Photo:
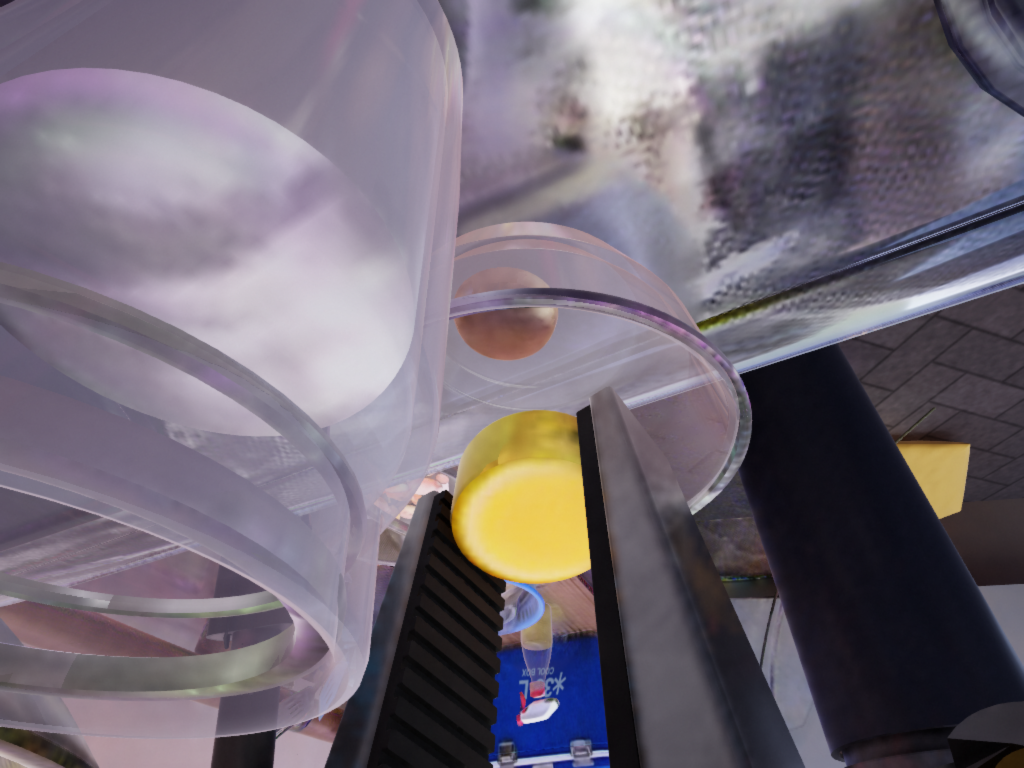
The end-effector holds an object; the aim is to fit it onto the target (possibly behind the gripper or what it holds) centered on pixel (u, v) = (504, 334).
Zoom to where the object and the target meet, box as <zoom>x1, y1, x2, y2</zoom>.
<zoom>360, 310, 750, 700</zoom>
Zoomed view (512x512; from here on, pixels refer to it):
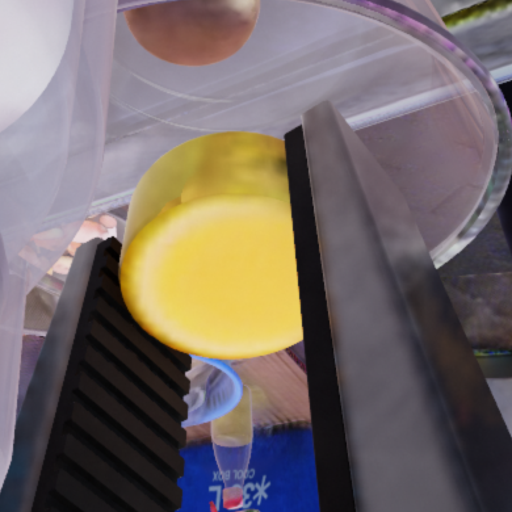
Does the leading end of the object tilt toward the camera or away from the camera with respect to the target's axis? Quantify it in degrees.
Away, 15°
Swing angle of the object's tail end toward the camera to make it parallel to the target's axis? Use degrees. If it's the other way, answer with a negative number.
-15
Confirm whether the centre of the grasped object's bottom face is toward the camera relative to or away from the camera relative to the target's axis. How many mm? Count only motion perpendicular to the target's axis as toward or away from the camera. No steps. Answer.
Away, 8 mm
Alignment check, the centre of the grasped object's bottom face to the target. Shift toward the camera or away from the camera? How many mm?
Toward, 8 mm
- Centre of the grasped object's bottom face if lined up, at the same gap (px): (188, 183)
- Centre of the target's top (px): (189, 32)
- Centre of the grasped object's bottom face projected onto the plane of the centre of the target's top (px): (225, 66)
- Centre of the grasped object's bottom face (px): (231, 216)
